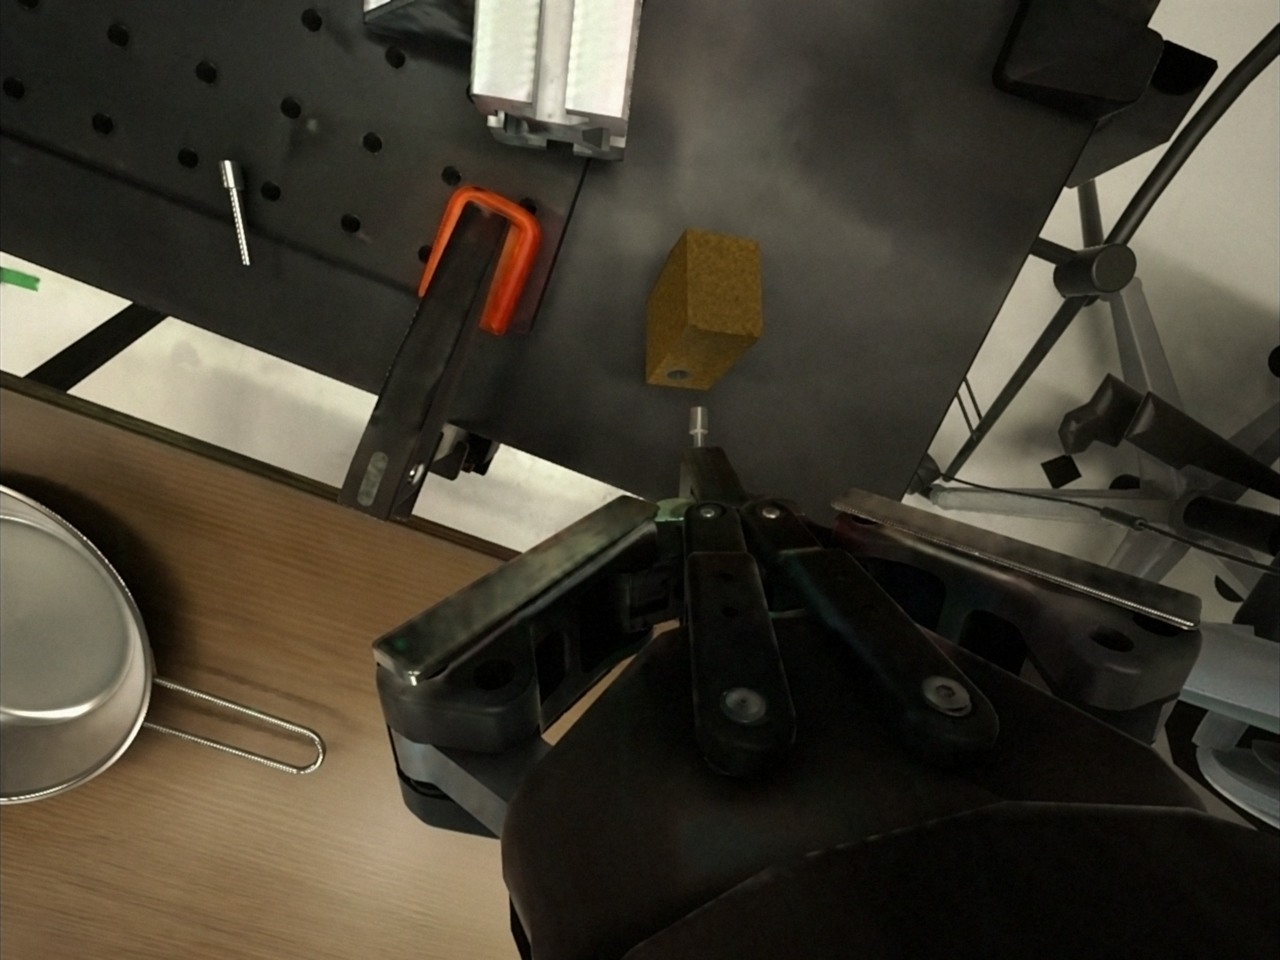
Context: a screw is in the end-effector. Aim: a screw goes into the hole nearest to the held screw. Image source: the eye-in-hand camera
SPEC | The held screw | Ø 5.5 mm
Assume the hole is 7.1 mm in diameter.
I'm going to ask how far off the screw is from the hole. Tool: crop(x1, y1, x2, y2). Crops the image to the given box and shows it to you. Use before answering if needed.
crop(620, 320, 760, 460)
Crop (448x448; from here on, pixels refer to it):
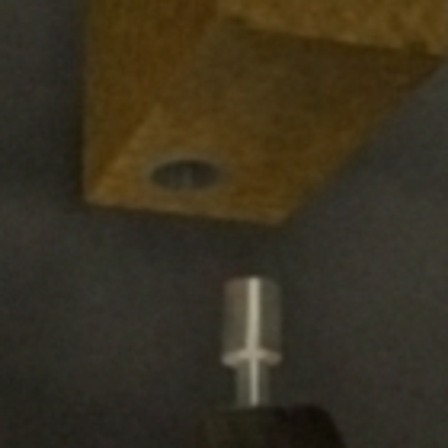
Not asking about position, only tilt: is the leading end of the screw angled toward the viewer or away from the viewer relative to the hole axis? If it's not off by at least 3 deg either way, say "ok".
ok
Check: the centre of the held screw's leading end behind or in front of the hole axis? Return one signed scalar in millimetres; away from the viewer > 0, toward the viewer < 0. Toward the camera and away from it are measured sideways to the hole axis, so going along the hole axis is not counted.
-2.5
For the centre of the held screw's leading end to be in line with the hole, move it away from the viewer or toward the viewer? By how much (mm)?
Away, 2.5 mm
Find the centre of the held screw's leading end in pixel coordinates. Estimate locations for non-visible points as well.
(250, 286)
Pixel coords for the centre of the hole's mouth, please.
(186, 175)
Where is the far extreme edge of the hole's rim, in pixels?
(187, 190)
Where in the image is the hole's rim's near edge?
(186, 160)
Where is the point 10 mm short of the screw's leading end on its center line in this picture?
(252, 387)
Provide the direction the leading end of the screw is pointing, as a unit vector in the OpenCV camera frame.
[0.00, -0.97, 0.22]
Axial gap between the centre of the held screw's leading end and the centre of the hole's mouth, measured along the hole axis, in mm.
12.5 mm
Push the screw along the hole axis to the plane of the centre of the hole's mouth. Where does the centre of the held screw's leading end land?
(248, 163)
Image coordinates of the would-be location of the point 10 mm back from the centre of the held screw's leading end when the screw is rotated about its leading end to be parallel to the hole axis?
(251, 387)
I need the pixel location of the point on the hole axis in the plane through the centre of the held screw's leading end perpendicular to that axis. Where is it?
(187, 296)
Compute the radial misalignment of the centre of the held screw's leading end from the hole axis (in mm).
6.5 mm
